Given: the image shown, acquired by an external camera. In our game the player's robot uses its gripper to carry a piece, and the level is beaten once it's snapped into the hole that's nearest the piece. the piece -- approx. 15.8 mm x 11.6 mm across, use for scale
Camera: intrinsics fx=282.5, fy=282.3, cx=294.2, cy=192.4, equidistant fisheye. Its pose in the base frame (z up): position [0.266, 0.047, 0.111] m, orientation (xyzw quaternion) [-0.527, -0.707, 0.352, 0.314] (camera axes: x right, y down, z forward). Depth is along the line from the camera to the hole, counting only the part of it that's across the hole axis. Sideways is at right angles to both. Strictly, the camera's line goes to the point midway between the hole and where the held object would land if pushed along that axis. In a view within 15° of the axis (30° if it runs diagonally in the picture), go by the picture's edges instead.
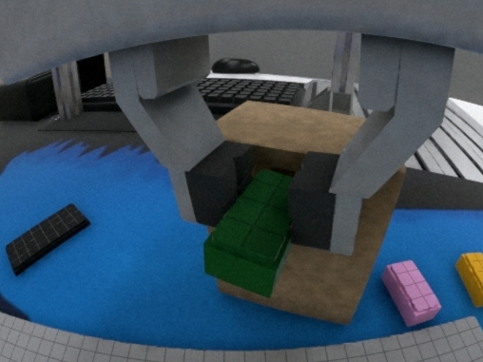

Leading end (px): (283, 189)
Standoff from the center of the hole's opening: 3.2 mm
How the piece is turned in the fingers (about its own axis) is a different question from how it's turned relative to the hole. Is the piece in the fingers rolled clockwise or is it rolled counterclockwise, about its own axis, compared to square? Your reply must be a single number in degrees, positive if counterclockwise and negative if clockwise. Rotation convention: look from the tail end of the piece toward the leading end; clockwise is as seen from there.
-10.6
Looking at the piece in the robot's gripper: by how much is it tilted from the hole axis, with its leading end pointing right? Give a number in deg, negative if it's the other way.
0.8
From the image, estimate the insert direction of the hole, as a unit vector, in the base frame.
[-1.00, 0.00, 0.00]
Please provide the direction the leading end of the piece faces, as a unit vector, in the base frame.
[-1.00, 0.02, 0.00]
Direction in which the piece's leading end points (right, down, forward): [0.26, -0.52, 0.81]
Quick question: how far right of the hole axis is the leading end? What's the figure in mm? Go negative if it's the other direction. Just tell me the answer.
0.4
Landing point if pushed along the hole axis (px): (286, 183)
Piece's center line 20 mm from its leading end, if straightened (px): (258, 233)
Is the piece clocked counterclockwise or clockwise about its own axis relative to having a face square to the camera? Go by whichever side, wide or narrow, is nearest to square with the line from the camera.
Counterclockwise
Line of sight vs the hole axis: 36.2°
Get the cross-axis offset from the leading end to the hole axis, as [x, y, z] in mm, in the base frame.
[0.0, -1.5, -2.7]
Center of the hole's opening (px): (280, 190)
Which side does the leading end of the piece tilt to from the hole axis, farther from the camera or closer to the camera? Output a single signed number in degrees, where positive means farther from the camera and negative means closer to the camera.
-0.4
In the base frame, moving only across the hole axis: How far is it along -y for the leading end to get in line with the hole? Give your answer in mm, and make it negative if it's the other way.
1.5
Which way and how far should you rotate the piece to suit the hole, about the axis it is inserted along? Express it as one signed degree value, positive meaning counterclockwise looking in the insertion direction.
+6.7°
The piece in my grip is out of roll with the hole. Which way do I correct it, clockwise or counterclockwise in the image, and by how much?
Counterclockwise, by 6.7°.
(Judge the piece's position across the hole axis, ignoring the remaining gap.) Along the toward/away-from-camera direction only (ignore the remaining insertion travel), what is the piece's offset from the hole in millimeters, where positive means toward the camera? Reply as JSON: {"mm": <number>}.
{"mm": 3.1}
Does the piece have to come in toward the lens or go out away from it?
out
